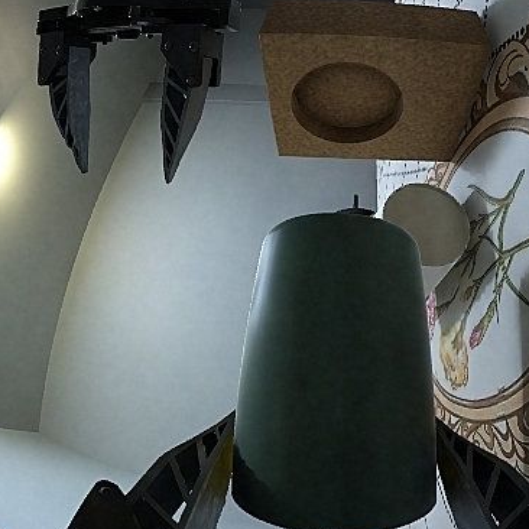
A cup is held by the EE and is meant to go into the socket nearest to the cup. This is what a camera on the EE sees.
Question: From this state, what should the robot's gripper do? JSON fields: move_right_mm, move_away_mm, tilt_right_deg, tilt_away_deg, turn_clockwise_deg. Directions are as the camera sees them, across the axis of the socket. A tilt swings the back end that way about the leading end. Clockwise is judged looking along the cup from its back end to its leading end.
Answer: {"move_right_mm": 0.5, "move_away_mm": 9.8, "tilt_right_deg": 1, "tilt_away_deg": -5, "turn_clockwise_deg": 0}
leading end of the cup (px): [341, 237]
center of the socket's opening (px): [346, 107]
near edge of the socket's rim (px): [348, 62]
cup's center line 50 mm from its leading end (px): [337, 359]
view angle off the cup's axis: 69°
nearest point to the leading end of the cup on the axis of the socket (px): [342, 246]
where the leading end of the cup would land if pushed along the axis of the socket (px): [346, 94]
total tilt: 5°
